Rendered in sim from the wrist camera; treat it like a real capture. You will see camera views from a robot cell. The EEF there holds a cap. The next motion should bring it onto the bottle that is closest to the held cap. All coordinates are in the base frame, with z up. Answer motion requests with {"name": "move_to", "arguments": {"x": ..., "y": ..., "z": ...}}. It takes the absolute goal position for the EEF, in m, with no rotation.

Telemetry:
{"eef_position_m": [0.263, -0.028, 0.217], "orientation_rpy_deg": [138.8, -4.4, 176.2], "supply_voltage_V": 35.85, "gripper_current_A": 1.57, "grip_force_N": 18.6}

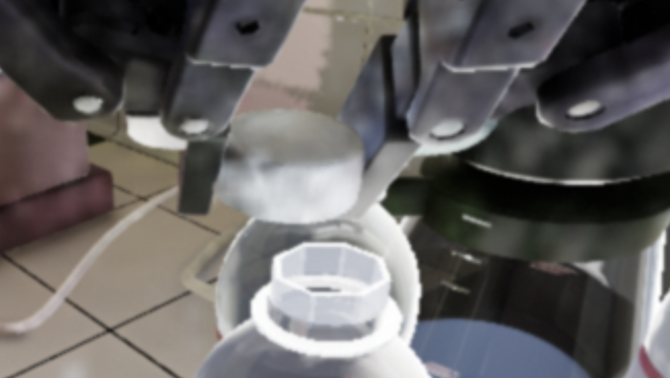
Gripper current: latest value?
1.57 A
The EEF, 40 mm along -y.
{"name": "move_to", "arguments": {"x": 0.263, "y": -0.068, "z": 0.217}}
